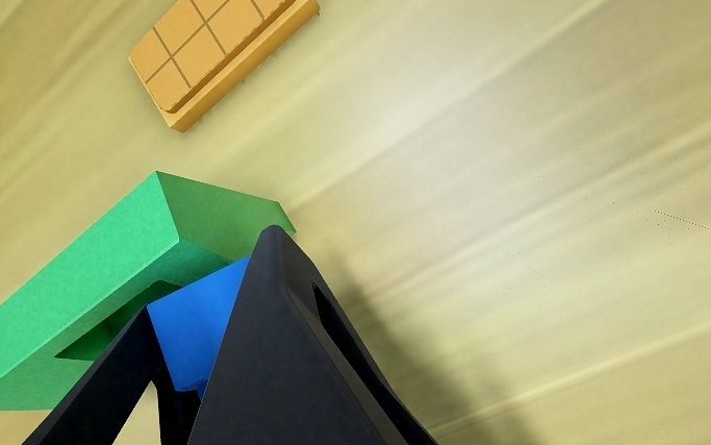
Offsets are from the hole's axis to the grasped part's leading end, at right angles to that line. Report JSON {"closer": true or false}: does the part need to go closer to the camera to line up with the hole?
{"closer": false}

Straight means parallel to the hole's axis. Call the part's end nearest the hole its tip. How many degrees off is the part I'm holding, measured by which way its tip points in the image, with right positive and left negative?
-1.7°

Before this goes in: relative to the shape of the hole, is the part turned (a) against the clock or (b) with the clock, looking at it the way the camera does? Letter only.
b

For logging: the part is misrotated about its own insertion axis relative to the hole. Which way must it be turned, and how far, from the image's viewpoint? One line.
counterclockwise 15.1 degrees

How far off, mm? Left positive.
-22.2 mm

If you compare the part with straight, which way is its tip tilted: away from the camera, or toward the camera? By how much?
Toward the camera, 8.0 degrees

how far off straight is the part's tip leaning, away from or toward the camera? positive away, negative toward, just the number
-8.0°

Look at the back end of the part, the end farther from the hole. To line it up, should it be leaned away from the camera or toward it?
Toward it

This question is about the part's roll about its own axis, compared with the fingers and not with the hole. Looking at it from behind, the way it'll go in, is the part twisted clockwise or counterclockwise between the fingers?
clockwise

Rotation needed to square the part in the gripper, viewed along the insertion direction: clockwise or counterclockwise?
Counterclockwise

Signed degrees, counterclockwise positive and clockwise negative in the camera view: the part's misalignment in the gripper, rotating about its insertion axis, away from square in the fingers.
-15.0°
